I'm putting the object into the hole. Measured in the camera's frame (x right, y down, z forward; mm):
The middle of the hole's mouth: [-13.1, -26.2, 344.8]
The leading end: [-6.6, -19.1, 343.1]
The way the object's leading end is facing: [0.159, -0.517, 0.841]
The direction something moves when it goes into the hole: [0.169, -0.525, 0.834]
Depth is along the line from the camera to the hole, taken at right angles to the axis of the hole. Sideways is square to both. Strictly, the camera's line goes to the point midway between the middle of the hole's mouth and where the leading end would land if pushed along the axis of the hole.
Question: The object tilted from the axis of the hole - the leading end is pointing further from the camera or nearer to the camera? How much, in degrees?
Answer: 1° further
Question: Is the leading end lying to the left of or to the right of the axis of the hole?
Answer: Right
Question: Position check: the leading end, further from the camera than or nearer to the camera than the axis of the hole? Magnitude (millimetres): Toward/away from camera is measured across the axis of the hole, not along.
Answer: 2.3 mm further
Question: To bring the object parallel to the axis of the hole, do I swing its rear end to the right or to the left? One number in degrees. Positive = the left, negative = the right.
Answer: 0
